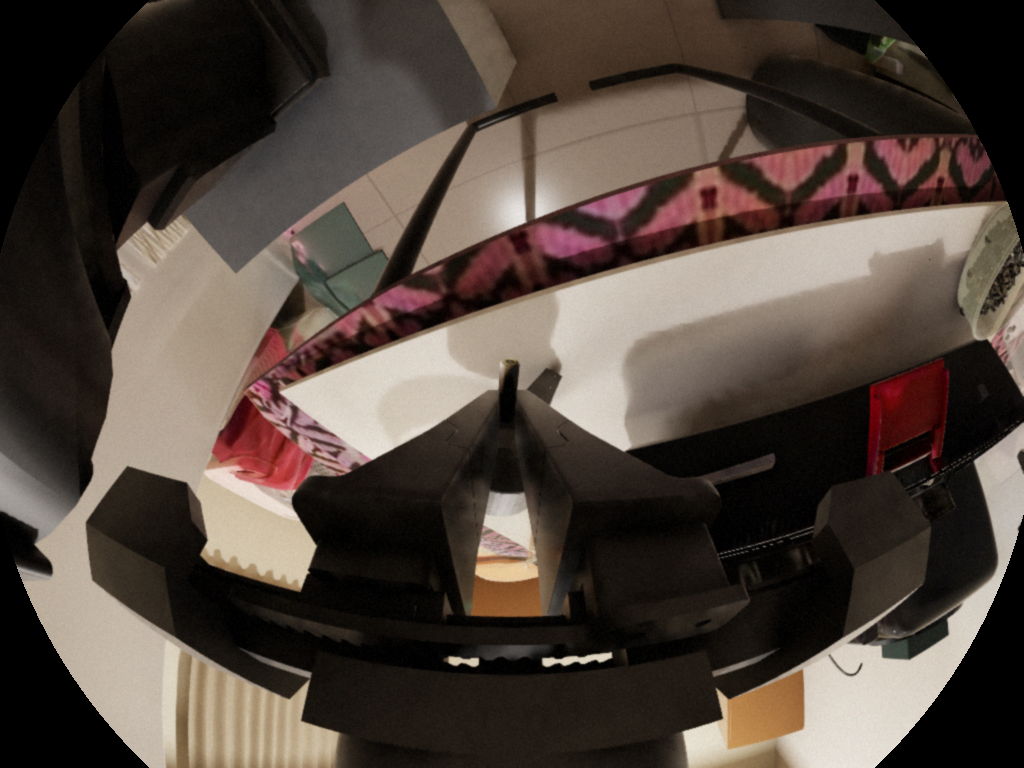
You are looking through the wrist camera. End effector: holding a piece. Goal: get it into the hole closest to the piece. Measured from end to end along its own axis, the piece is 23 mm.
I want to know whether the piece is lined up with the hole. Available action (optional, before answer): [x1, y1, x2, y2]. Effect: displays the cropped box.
[420, 360, 560, 500]
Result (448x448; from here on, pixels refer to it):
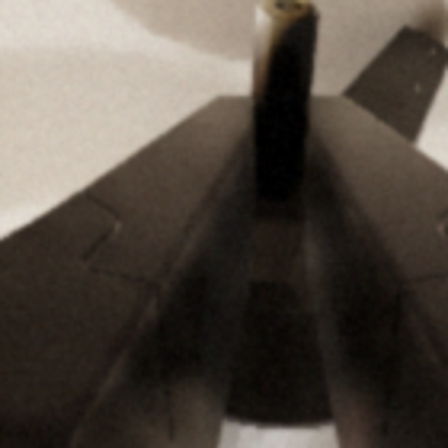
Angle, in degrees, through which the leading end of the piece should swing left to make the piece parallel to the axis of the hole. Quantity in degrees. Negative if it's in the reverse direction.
7
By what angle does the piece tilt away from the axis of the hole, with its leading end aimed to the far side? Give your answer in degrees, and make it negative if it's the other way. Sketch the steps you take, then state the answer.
Leading end at (273,188)
20 mm back along its center line: (286,32)
If it were straight, that would be at (298,80)
The difference has a component of 52.0 px to the far side
At about 7.66 px/mm, that's 52.0 / 7.66 = 6.8 mm
Its rear end leans asin(6.8 / 20) = 20° that way, so its leading end points to the near side
Answer: -20
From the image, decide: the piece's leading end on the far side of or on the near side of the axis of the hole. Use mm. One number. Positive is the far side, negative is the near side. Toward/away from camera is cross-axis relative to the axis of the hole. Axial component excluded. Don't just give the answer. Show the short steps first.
Leading end at (273,188), hole at (278,264)
Gap along the axis ≈ 6.0 mm
Pushed straight in, it lands at (266,216)
Its miss has a component of 43.4 px to the far side
Scale that way ≈ 7.47 px/mm
Offset = 43.4 / 7.47 = 5.8 mm
Answer: 5.8
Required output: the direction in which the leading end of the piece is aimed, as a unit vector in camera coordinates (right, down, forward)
[-0.08, 0.85, 0.51]
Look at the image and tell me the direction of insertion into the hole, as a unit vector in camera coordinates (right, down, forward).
[-0.14, 0.61, 0.78]
